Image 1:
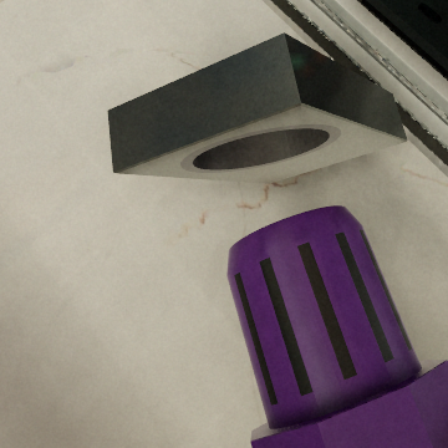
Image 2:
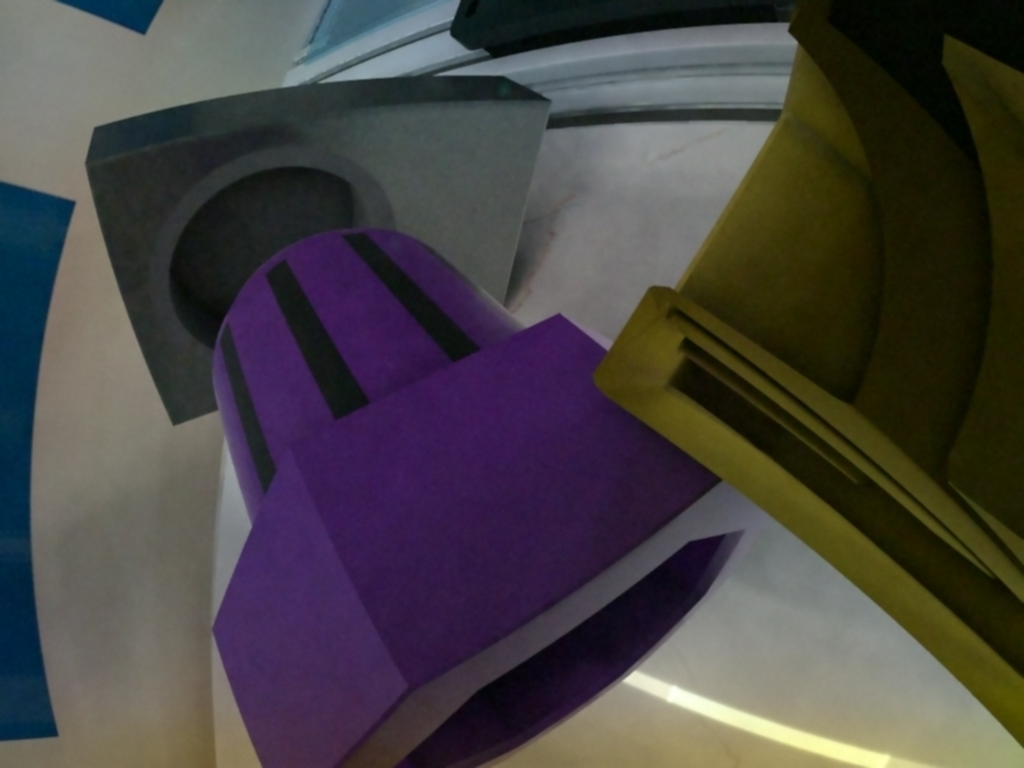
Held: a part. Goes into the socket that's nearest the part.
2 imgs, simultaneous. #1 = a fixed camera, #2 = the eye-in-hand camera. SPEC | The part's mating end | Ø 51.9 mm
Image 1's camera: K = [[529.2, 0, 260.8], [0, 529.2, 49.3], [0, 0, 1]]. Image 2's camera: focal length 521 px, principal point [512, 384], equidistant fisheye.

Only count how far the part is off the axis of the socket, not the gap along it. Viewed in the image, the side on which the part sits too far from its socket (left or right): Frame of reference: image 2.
Right
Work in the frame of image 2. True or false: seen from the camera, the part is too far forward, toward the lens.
True
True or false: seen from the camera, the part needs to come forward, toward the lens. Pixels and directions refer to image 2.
False
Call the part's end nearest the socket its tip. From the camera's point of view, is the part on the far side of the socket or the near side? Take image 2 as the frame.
The near side
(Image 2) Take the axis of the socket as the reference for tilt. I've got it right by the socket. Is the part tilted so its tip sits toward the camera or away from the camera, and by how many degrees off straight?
Tip away from the camera, 10°
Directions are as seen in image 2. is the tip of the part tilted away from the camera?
yes
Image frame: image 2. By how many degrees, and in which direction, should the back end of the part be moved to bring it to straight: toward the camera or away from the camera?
10°, away from the camera
